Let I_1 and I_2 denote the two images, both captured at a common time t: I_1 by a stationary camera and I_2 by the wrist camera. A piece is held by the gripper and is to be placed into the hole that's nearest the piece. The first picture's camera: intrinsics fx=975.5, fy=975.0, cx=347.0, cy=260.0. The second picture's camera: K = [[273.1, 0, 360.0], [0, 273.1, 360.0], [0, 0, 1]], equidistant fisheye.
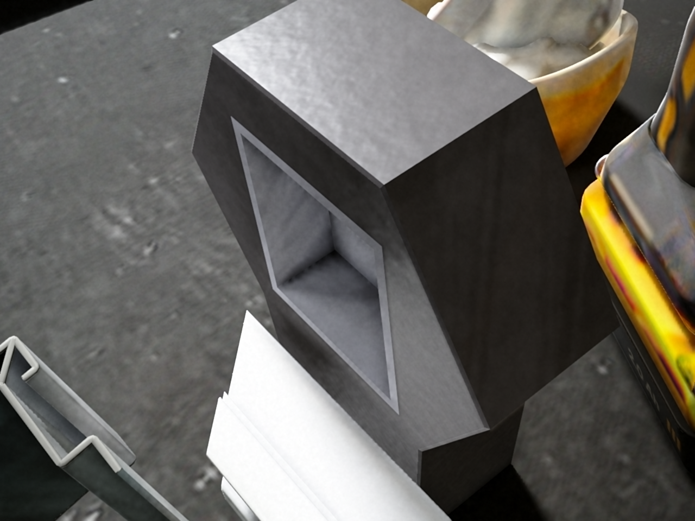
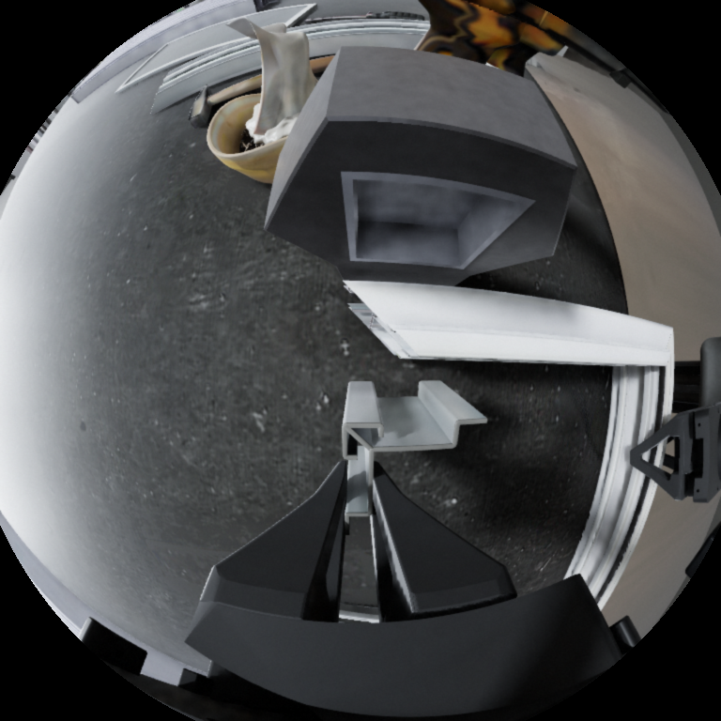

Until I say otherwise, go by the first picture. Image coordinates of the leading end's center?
(117, 445)
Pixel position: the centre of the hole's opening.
(318, 271)
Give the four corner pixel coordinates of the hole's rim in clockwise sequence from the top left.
(240, 133), (373, 249), (390, 400), (277, 287)
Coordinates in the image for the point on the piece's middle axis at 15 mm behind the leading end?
(69, 488)
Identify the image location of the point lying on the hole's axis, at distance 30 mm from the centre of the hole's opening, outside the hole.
(220, 336)
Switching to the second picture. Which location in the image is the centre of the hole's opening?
(423, 233)
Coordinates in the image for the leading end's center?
(404, 396)
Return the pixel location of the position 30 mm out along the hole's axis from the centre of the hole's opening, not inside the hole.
(424, 308)
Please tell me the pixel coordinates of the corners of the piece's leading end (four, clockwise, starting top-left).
(348, 381), (440, 380), (487, 418), (341, 423)
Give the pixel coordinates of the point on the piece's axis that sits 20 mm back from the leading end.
(402, 440)
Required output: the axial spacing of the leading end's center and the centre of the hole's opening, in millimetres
62.9
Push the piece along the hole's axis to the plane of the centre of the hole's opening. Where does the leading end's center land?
(407, 251)
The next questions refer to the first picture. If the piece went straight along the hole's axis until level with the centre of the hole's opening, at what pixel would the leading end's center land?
(319, 308)
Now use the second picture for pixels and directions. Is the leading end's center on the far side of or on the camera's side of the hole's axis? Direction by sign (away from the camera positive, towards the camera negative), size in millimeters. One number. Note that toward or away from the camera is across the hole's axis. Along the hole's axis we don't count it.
17.6
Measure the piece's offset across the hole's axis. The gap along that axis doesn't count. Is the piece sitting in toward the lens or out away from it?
out
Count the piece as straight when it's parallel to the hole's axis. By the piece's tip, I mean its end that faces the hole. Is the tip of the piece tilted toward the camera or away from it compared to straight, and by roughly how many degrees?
Toward the camera, 10°
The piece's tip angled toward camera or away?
toward
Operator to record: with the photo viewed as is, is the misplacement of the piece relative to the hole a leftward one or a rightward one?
Leftward
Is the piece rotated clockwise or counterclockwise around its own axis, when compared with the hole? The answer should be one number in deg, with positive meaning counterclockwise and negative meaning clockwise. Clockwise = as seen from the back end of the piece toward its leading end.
-1
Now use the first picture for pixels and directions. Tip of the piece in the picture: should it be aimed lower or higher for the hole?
lower
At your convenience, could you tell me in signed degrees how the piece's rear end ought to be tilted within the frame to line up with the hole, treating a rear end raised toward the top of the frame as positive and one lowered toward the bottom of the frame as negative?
+7°
